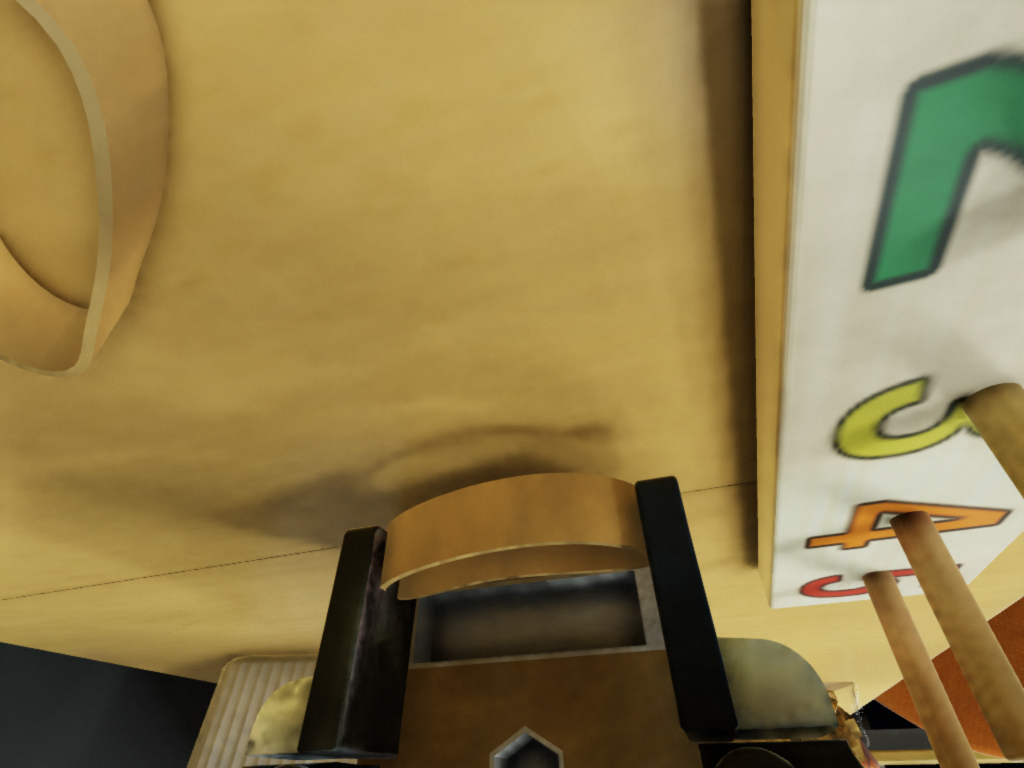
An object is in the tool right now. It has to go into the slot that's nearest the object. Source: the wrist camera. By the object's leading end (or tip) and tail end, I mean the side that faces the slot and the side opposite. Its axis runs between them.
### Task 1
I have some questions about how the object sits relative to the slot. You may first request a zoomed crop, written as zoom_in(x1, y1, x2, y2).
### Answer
zoom_in(360, 288, 840, 768)
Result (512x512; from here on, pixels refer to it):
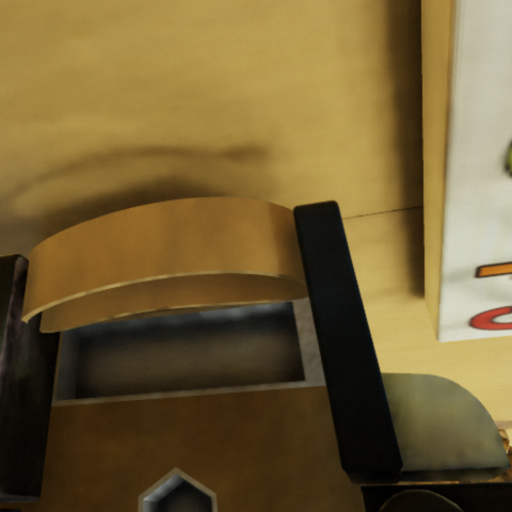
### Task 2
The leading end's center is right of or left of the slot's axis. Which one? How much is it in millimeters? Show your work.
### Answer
Leading end at [168, 282], slot at [173, 351]
Gap along the axis ≈ 33.2 mm
Pushed straight in, it lands at [209, 331]
Its miss has a component of 36.7 px right
Scale that way ≈ 4.1 px/mm
Offset = 36.7 / 4.1 = 9.0 mm
So: Right, 9.0 mm
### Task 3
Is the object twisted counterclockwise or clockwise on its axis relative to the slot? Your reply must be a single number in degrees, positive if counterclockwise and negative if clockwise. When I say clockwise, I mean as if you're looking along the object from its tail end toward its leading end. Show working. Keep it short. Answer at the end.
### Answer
Across its leading end, its midline runs from [43, 301] to [308, 261]
Matched to the slot, that would run from [43, 299] to [308, 264]
So it's rolled about 1° counterclockwise
So: 1
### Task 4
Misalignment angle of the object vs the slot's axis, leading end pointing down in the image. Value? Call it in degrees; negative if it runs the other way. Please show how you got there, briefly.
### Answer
Leading end at [168, 282]
10 mm back along its center line: [151, 263]
If it were straight, that would be at [151, 263]
The difference has a component of 0.1 px down in the image
At about 5.49 px/mm, that's 0.1 / 5.49 = 0.0 mm
Its tail end leans asin(0.0 / 10) = 0° that way
So: 0
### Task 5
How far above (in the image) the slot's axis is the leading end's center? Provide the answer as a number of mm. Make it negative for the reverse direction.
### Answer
3.8
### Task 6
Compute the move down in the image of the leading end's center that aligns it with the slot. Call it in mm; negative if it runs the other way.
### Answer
3.8
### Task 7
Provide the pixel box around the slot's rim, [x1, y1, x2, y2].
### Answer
[56, 301, 305, 400]
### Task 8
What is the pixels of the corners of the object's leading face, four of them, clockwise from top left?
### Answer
[46, 271], [301, 229], [315, 296], [39, 334]
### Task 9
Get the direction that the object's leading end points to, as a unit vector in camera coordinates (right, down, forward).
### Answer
[0.30, 0.60, 0.74]
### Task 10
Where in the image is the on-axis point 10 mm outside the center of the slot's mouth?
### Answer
[160, 340]
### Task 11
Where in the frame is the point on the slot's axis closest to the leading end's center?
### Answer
[123, 307]
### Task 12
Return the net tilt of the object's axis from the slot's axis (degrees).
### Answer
0°
